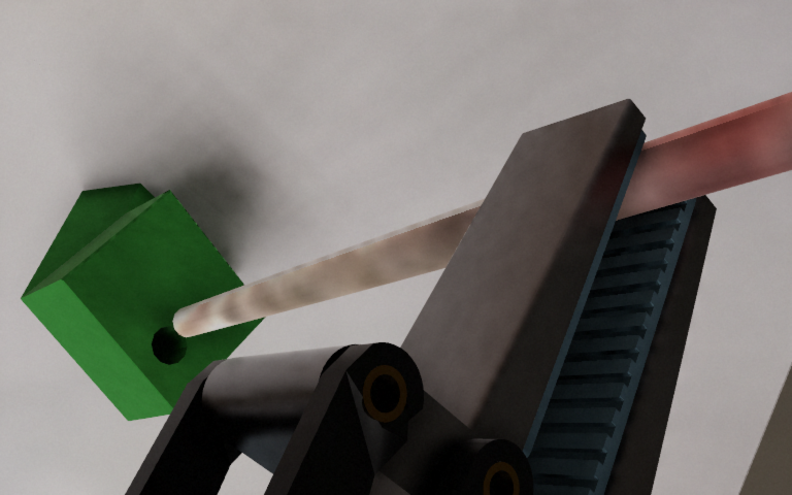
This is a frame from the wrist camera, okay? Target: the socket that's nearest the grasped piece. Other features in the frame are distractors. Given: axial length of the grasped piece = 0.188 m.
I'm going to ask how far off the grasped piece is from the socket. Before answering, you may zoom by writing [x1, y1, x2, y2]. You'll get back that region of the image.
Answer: [110, 250, 260, 400]
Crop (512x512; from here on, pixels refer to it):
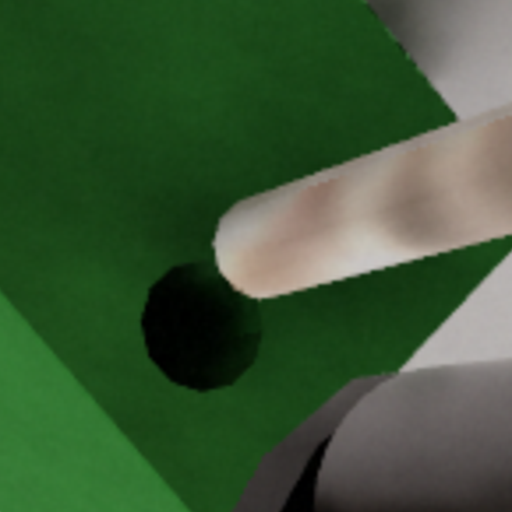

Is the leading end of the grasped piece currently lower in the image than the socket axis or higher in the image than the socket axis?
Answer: Higher

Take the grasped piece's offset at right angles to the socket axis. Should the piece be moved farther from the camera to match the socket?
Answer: No

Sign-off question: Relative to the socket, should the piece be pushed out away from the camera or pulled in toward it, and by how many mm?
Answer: In toward the camera, 4 mm

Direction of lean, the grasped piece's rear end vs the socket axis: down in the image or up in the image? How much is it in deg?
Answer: 0 deg
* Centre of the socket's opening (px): (202, 325)
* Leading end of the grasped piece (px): (260, 248)
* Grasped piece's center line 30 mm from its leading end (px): (459, 185)
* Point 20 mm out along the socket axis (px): (323, 292)
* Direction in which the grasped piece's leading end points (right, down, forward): [-0.67, 0.22, 0.71]
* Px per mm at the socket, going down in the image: 11.9
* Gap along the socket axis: 6 mm
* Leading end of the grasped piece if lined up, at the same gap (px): (236, 316)
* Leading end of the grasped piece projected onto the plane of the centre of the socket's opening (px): (226, 258)
